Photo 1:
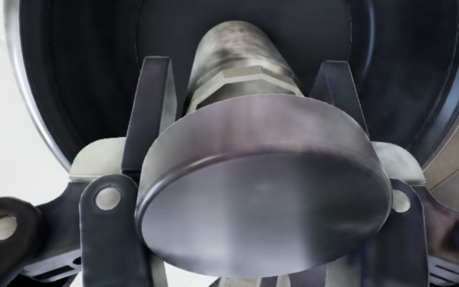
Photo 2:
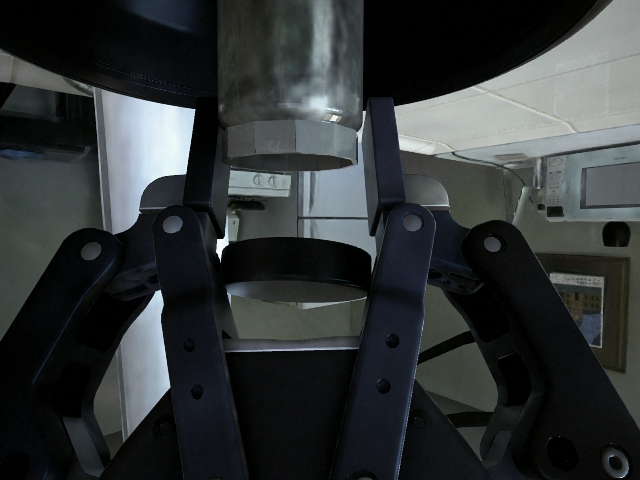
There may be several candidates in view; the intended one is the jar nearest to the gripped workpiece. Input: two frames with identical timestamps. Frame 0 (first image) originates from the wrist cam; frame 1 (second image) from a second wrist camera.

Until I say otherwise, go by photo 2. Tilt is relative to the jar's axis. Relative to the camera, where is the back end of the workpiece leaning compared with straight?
Toward the camera
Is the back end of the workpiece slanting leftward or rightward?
It slants leftward.
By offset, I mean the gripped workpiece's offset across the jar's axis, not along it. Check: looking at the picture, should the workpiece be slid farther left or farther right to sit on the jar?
Farther left
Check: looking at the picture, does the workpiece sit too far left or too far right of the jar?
Too far right
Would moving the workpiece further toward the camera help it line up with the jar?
Yes
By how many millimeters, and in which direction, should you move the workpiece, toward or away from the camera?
5 mm toward the camera
